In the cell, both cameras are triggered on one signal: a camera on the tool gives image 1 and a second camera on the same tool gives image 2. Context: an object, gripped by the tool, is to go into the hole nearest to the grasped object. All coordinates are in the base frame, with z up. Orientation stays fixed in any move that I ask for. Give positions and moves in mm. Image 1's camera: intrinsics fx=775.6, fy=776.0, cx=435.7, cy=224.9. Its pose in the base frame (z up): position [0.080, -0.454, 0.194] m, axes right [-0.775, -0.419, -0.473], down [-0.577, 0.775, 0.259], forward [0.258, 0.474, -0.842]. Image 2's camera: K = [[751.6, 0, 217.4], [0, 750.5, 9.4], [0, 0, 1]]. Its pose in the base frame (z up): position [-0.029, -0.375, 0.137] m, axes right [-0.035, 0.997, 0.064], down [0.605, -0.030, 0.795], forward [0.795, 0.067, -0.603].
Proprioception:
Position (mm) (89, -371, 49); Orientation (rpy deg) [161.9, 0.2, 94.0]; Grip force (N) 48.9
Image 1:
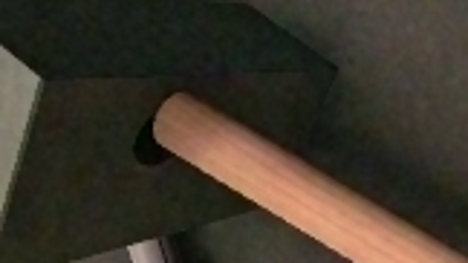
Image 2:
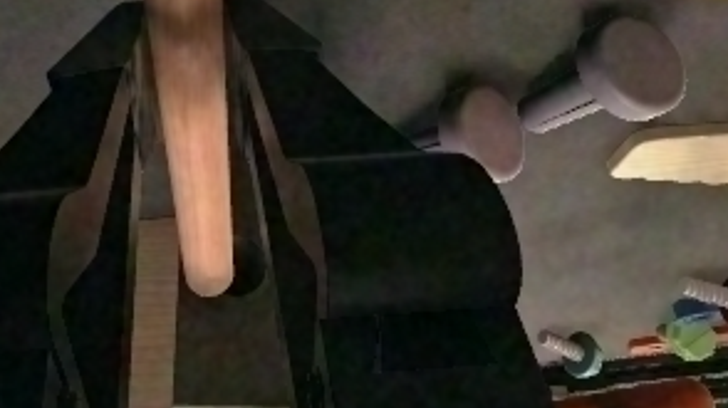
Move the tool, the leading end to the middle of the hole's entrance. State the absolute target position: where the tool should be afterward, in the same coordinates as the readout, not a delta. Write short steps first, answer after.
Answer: Now at (89, -371, 49)
Move by (3, 8, -3)
x: 89 + 3 = 92
y: -371 + 8 = -363
z: 49 - 3 = 46
So: (92, -363, 46)
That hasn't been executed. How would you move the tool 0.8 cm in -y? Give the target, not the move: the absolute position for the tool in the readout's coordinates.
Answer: (89, -379, 49)
